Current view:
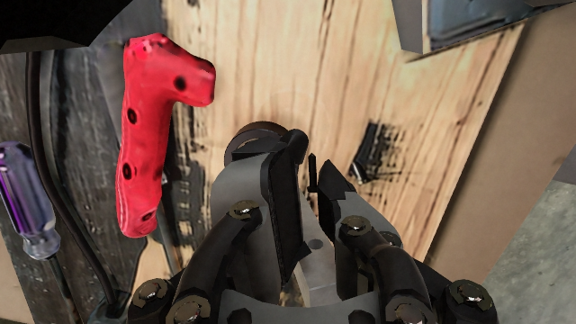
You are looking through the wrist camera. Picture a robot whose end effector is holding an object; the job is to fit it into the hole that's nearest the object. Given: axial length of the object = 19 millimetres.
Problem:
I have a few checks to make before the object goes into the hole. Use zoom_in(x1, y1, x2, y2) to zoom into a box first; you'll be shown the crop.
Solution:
zoom_in(250, 120, 420, 290)
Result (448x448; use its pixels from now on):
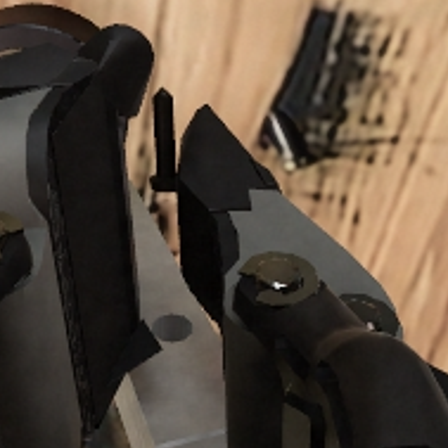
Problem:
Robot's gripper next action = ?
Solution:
Tilt the object's tail end 10 deg closer to the camera, pivoting on its leading end. Then slide it straight in.
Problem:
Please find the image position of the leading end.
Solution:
(167,188)
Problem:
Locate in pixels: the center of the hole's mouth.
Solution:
(172,327)
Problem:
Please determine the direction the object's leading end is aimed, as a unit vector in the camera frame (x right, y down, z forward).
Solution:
[0.07, 0.97, 0.24]
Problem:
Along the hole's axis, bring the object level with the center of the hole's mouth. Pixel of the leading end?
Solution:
(175,327)
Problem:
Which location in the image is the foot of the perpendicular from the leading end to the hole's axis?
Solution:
(164,188)
